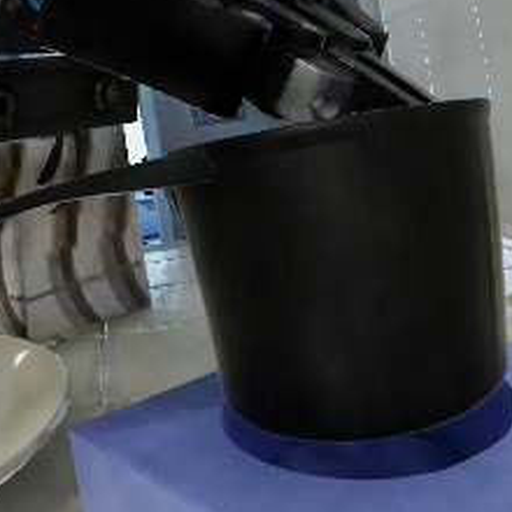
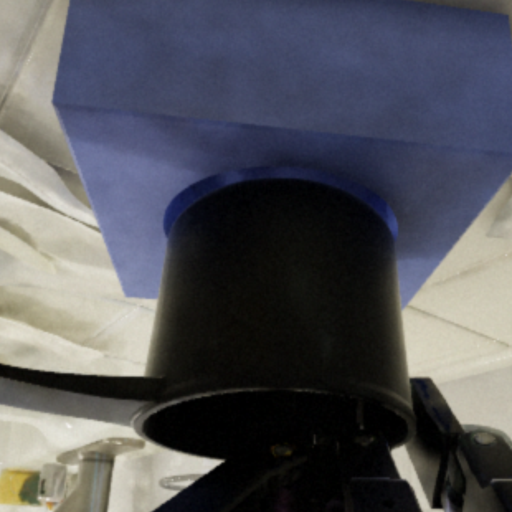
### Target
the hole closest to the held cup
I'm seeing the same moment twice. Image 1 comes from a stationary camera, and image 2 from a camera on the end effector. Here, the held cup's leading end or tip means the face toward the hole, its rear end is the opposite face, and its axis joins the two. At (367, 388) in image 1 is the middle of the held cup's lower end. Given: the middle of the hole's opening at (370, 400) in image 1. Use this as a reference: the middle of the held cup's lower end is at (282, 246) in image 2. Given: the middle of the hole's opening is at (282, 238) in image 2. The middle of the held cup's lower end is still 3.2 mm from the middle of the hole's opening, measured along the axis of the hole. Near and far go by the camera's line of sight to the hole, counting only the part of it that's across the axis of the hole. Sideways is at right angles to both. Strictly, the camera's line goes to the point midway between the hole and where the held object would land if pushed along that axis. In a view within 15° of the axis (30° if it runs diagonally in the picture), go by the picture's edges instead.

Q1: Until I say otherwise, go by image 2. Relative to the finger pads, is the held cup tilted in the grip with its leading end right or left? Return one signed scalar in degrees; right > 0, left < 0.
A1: -1.2

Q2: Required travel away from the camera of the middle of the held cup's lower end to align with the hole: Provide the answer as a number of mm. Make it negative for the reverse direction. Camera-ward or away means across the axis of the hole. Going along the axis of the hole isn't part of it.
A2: 1

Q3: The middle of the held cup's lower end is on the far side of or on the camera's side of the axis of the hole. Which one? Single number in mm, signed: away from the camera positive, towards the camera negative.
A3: -1

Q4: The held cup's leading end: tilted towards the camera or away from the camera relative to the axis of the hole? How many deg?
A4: Away, 5.5°

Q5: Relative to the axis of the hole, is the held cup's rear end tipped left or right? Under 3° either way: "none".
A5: none

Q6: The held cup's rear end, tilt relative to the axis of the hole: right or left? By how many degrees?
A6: Right, 0.6°
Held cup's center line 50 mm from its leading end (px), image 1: (338, 178)
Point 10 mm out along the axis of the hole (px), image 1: (370, 361)
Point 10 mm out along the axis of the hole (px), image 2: (281, 266)
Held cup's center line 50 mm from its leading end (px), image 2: (281, 394)
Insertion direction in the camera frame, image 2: [0.00, -0.95, 0.31]
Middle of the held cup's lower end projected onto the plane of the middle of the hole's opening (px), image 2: (282, 237)
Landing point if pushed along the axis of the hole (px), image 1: (367, 400)

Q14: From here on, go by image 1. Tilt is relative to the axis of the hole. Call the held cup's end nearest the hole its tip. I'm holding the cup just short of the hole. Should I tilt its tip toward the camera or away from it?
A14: Away from the camera.

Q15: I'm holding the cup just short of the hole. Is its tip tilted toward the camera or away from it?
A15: Toward the camera.

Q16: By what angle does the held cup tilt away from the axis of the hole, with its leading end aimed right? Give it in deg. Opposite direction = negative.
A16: 4.4
